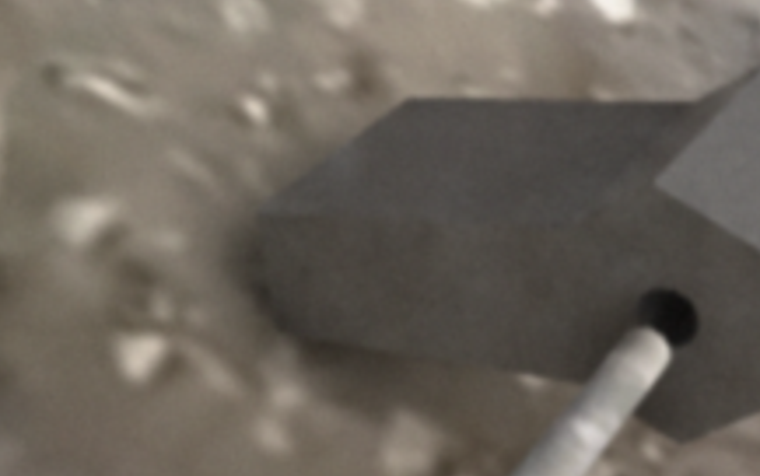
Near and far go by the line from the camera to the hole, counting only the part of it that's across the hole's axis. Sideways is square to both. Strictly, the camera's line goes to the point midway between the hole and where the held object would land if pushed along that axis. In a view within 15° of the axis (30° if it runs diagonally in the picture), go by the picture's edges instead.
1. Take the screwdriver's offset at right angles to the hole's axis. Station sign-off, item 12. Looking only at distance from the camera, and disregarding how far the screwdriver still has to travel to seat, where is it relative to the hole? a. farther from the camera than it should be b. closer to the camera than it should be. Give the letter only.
a
